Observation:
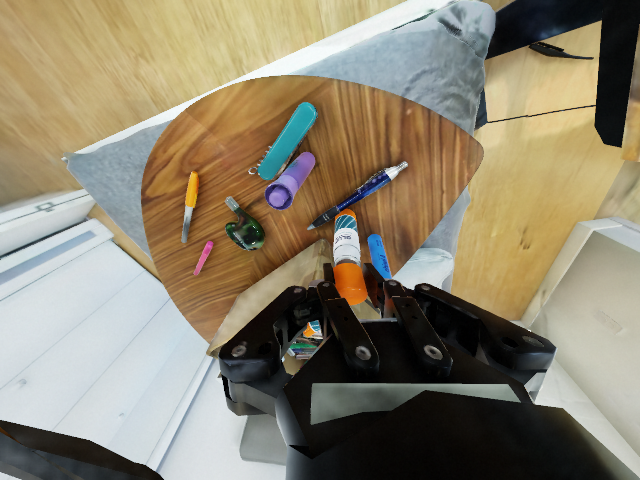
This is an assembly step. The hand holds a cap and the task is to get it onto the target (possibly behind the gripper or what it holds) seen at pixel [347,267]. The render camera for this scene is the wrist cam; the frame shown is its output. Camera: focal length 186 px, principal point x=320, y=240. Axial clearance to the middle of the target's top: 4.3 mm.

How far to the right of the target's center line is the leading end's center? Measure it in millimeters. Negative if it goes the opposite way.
-1.3
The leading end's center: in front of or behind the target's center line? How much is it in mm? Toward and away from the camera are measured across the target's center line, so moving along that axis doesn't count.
2.0 mm behind
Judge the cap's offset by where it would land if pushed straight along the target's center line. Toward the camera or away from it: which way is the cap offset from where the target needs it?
Away
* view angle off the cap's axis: 54°
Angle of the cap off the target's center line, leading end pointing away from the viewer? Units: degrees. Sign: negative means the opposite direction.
-10
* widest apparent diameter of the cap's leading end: 31 px
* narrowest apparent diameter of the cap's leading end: 18 px
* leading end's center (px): x=346, y=272
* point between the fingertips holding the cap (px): x=346, y=273
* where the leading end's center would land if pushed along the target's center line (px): x=346, y=269
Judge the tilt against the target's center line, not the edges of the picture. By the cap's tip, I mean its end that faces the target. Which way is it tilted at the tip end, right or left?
left
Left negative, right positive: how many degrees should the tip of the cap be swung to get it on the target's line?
7°
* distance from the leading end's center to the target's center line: 2.4 mm
